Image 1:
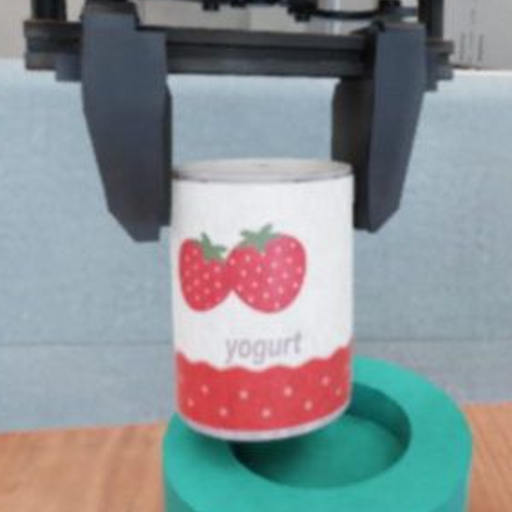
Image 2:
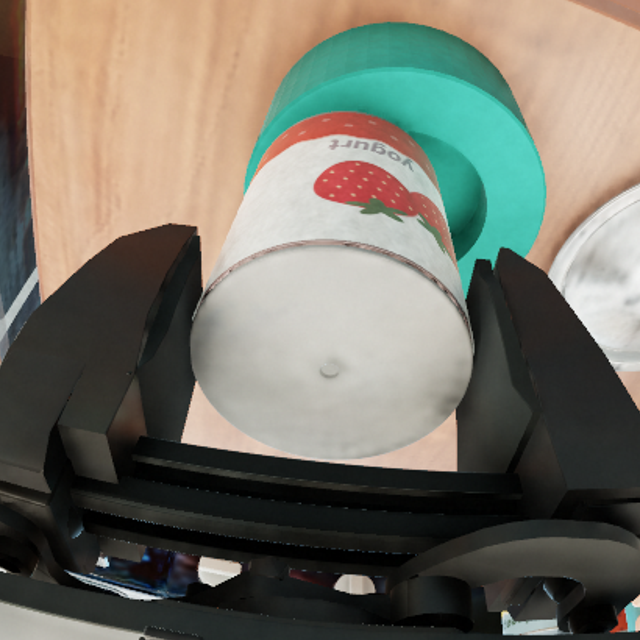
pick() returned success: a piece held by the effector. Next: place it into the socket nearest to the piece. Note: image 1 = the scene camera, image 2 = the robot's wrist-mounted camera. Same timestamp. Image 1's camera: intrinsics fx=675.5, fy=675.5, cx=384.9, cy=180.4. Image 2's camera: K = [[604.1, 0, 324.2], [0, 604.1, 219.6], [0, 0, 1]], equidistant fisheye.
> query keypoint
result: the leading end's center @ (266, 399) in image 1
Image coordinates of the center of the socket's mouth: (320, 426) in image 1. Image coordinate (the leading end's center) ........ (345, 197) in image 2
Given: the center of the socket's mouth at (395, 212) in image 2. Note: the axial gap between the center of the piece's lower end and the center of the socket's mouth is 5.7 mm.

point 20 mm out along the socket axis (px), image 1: (322, 355)
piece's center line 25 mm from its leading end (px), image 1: (264, 305)
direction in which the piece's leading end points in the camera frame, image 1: [-0.01, 0.99, 0.12]
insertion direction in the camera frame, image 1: [-0.05, 0.97, 0.24]
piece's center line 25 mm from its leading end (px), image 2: (340, 252)
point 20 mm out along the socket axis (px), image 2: (395, 263)
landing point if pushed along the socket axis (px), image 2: (347, 184)
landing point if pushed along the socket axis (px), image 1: (266, 419)

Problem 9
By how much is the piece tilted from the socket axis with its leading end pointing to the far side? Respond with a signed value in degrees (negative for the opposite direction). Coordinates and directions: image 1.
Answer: -8

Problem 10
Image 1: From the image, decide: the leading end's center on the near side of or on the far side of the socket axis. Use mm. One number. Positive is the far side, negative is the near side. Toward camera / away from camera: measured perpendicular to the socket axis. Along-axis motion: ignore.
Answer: 4

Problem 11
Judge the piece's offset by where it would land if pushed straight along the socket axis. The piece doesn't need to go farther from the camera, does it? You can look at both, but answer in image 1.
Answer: No, it doesn't.

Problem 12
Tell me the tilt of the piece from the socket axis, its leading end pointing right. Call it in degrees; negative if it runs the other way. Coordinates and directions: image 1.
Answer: 1

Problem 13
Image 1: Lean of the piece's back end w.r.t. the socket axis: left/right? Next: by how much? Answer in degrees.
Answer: 1° left
